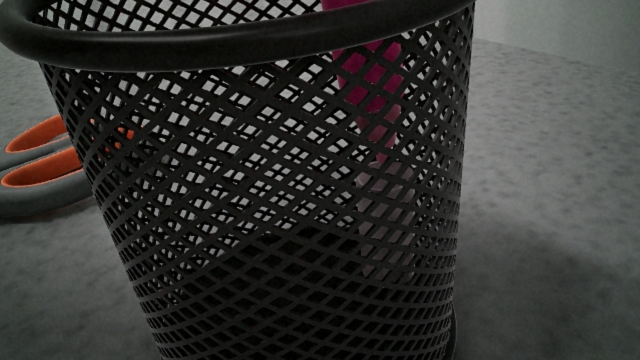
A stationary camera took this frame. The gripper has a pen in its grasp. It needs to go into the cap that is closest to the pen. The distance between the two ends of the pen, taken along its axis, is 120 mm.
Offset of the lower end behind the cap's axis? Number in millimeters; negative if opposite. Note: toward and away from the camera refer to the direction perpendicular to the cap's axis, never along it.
0.2
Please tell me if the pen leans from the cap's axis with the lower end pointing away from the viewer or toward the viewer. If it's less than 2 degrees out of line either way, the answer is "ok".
away
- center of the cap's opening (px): (384, 174)
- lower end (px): (384, 162)
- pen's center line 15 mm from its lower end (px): (377, 118)
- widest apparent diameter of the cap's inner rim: 52 px
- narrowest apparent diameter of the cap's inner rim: 28 px
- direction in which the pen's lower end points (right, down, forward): [0.21, 0.72, 0.66]
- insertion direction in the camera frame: [0.10, 0.84, 0.53]
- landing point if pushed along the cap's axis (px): (385, 174)
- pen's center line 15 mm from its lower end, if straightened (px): (382, 112)
